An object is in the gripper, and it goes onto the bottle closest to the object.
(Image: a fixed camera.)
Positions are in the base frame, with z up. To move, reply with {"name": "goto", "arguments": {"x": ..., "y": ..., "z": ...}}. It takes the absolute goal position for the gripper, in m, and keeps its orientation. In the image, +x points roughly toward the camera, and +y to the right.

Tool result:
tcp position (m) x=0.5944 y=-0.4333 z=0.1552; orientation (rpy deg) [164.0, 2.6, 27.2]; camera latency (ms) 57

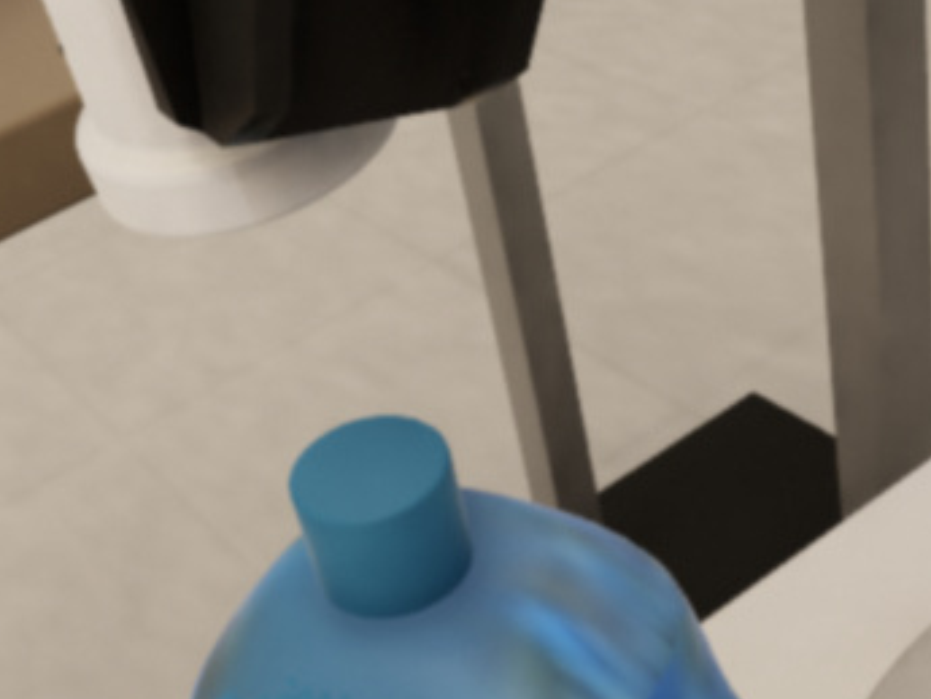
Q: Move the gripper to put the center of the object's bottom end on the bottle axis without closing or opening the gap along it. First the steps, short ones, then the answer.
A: Now at x=0.5944 y=-0.4333 z=0.1552
Move by x=-0.0011 y=0.0016 z=0.0000
x: 0.5944 - 0.0011 = 0.5933
y: -0.4333 + 0.0016 = -0.4317
z: 0.1552 + 0.0000 = 0.1552
=> {"name": "goto", "arguments": {"x": 0.5933, "y": -0.4317, "z": 0.1552}}
